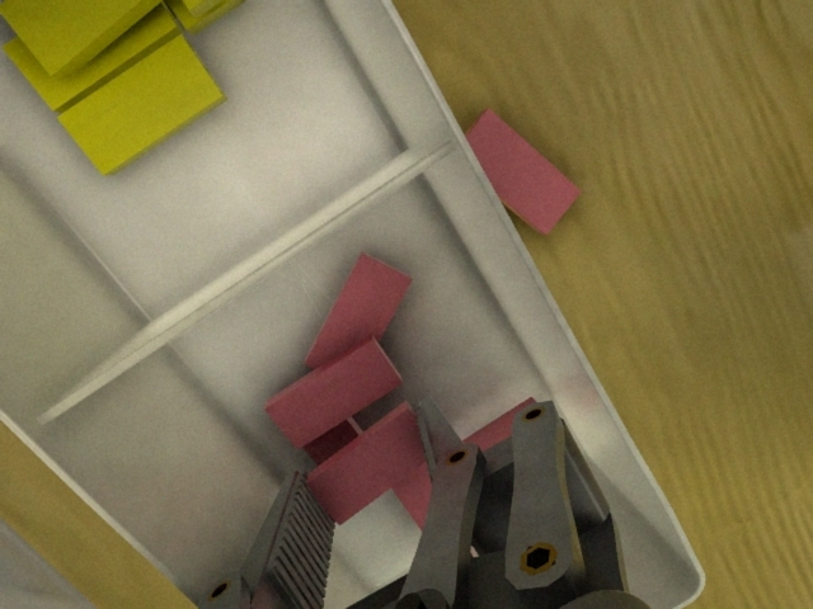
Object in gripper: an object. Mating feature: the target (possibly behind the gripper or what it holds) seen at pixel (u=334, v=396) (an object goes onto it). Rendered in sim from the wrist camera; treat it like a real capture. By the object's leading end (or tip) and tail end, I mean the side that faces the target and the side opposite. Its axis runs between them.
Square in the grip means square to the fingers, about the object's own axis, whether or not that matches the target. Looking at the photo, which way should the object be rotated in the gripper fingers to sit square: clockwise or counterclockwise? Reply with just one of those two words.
clockwise

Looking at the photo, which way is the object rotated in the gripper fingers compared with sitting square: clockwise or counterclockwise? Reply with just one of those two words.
counterclockwise

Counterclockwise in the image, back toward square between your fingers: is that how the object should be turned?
No

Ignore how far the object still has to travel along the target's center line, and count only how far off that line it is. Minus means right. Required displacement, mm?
12.3 mm

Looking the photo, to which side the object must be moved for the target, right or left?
Left

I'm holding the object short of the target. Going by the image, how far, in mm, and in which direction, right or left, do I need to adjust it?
12.3 mm, left

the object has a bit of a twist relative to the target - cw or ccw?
ccw

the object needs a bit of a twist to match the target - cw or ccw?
cw

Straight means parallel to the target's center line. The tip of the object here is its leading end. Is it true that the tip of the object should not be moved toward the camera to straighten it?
No

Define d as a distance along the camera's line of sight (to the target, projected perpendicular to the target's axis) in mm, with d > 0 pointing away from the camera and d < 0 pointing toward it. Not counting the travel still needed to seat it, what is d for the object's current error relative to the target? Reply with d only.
23.5

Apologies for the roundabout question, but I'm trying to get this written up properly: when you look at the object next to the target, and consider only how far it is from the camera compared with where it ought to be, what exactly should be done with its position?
Move it closer to the camera
